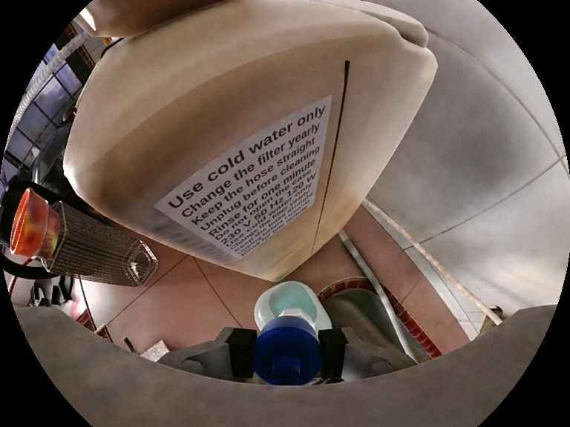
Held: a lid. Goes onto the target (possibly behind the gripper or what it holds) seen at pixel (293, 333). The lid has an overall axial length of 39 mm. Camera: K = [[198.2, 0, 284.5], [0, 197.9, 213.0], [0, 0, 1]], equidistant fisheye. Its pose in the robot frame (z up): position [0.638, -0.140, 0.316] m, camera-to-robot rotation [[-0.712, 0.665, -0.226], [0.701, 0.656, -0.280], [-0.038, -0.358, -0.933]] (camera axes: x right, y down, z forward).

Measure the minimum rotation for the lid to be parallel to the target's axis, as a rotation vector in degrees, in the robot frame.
[2, -2, 0]
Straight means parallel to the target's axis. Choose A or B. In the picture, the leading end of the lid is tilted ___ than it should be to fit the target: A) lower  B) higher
B
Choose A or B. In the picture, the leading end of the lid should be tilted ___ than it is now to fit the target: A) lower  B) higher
A
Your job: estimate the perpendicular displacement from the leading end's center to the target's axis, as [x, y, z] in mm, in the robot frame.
[-4.5, -0.7, 0.0]
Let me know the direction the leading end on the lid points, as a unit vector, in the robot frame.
[-0.04, -0.04, -1.00]
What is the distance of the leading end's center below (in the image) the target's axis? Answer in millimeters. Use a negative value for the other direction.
3.7
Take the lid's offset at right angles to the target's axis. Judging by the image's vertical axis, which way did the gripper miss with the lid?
Down
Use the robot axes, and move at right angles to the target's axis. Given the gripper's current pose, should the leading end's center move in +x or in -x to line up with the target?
-x
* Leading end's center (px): [288, 341]
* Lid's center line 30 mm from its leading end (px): [286, 367]
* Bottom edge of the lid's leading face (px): [288, 366]
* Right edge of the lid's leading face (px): [317, 340]
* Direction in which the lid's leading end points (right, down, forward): [0.04, 0.30, 0.95]
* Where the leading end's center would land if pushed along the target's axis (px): [288, 339]
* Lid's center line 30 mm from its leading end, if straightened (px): [286, 362]
